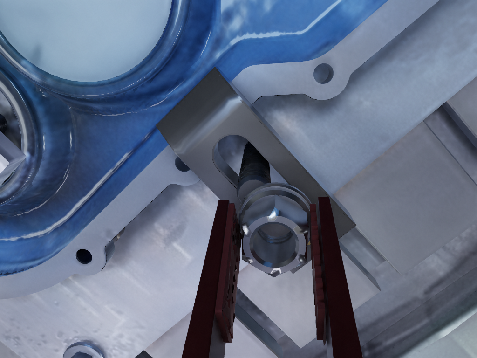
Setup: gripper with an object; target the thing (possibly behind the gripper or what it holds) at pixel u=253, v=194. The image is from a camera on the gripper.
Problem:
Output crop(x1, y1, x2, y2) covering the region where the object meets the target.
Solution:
crop(200, 150, 330, 280)
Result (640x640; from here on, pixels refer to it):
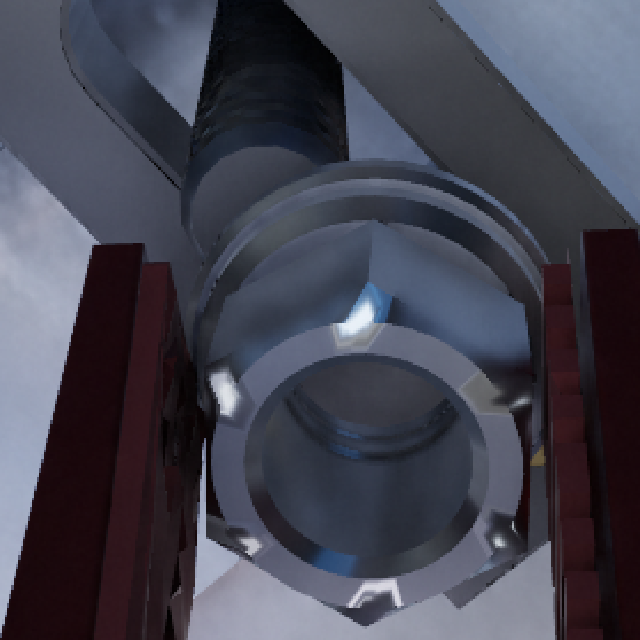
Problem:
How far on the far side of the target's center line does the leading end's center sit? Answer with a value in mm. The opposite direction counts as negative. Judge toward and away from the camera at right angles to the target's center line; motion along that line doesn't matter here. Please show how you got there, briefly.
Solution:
Leading end at x=375, y=342, target at x=265, y=216
Gap along the axis ≈ 2.8 mm
Pushed straight on, it lands at x=374, y=329
Its miss has a component of 114.9 px farther from the camera
Scale that way ≈ 11.09 px/mm
Offset = 114.9 / 11.09 = 10.4 mm
So: 10.4
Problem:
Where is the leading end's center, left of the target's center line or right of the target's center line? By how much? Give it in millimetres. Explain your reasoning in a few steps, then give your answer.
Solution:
Leading end at x=375, y=342, target at x=265, y=216
Gap along the axis ≈ 2.8 mm
Pushed straight on, it lands at x=374, y=329
Its miss has a component of 107.0 px right
Scale that way ≈ 11.83 px/mm
Offset = 107.0 / 11.83 = 9.0 mm
So: 9.0 mm right
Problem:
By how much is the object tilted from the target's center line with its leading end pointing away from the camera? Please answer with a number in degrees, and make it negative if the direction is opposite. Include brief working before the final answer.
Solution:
If it were straight, the object would be seen about 23° from end-on
It's seen about 21° from end-on
Its tail end leans 23 - 21 = 2° closer to the camera, so its leading end points farther from the camera
So: 2
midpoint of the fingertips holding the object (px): x=368, y=341
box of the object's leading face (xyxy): [187, 159, 568, 516]
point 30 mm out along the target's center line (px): x=256, y=356
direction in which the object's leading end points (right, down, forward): [0.12, -0.26, 0.96]
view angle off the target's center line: 19 deg
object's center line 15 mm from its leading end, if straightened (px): x=382, y=417
